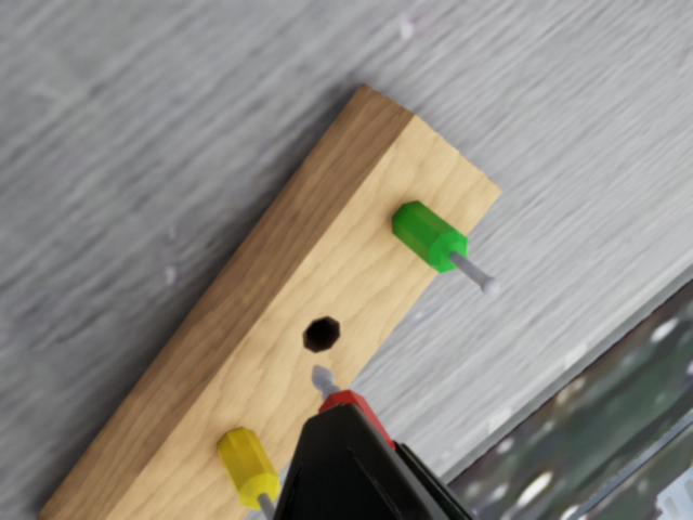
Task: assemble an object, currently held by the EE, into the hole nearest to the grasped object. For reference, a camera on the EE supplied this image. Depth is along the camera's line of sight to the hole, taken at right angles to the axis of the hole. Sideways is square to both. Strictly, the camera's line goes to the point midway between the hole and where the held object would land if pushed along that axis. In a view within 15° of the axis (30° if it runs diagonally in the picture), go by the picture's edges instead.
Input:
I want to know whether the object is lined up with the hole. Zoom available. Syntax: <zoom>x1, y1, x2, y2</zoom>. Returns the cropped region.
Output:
<zoom>210, 300, 370, 460</zoom>
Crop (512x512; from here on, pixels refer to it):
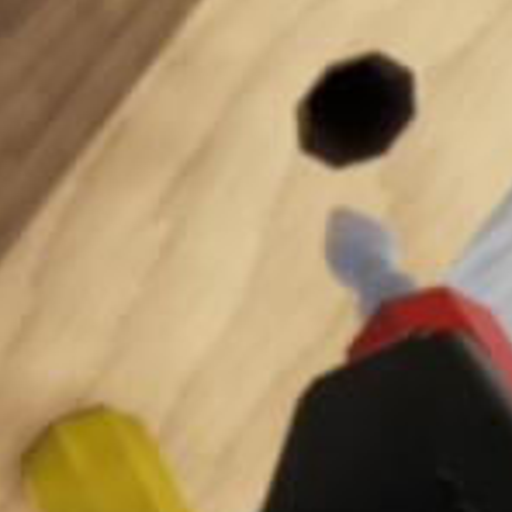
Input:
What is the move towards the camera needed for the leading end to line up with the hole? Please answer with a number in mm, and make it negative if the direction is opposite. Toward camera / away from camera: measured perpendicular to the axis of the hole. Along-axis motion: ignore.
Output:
-4.7
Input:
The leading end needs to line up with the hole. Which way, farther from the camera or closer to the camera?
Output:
farther
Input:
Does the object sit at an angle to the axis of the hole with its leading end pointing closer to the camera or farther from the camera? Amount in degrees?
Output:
8° farther
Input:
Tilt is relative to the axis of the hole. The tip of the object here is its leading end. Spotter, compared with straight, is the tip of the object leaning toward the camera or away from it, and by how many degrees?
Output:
Away from the camera, 8°
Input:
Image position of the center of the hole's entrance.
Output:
(356, 110)
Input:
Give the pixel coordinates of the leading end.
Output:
(338, 216)
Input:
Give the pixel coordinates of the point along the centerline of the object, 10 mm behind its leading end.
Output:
(384, 294)
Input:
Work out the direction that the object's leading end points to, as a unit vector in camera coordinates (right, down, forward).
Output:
[-0.31, -0.36, 0.88]
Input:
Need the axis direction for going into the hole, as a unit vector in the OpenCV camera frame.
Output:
[-0.42, -0.43, 0.80]
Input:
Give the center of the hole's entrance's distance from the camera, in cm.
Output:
18.1 cm
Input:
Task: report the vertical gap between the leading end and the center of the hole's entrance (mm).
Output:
13.0
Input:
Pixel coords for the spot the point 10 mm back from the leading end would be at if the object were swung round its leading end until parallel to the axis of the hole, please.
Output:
(401, 304)
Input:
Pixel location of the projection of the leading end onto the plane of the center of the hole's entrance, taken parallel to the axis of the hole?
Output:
(264, 113)
